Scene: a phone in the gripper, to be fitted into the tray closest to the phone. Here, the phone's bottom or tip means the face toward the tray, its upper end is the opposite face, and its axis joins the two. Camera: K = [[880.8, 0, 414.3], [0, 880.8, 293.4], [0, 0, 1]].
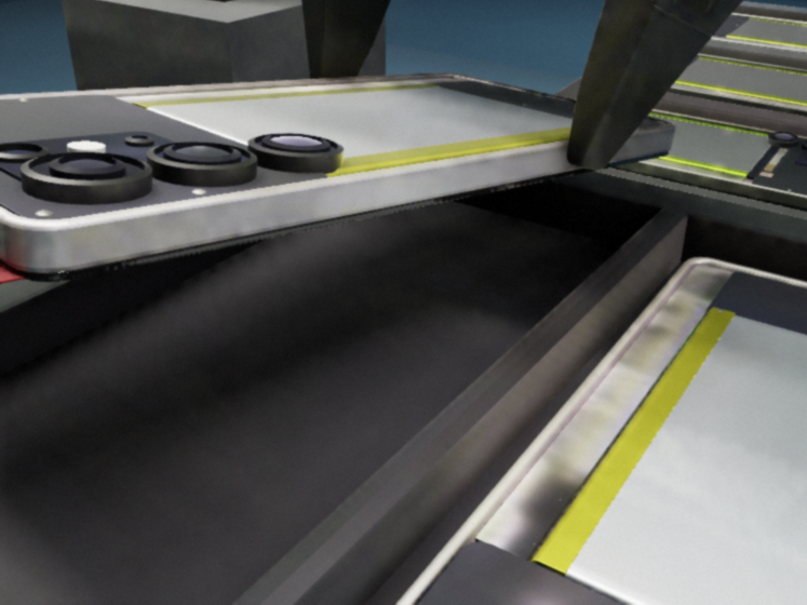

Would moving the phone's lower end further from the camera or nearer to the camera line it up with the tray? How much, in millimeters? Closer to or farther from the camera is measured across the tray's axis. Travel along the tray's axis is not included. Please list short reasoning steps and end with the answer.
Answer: Bottom at x=321, y=153, tray at x=304, y=294
Gap along the axis ≈ 26.2 mm
Pushed straight in, it lands at x=326, y=263
Its miss has a component of 29.1 px further from the camera
Scale that way ≈ 2.14 px/mm
Offset = 29.1 / 2.14 = 13.6 mm
=> nearer, 13.6 mm
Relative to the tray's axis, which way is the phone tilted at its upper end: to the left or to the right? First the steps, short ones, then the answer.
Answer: Bottom at x=321, y=153
10 mm back along its center line: x=324, y=105
If it were straight, that would be at x=319, y=106
The difference has a component of 5.1 px to the right
At about 4.87 px/mm, that's 5.1 / 4.87 = 1.0 mm
Its upper end leans asin(1.0 / 10) = 6° that way, so its bottom points to the left
=> right
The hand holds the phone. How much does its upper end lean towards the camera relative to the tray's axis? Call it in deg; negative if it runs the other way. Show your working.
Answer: Bottom at x=321, y=153
10 mm back along its center line: x=324, y=105
If it were straight, that would be at x=319, y=106
The difference has a component of 1.6 px further from the camera
At about 1.44 px/mm, that's 1.6 / 1.44 = 1.1 mm
Its upper end leans asin(1.1 / 10) = 6° that way, so its bottom points nearer to the camera
=> -6
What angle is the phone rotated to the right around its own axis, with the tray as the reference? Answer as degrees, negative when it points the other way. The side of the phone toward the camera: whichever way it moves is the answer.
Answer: -10
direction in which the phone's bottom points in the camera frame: [-0.10, 0.92, 0.37]
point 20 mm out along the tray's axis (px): x=299, y=206
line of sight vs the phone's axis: 77°
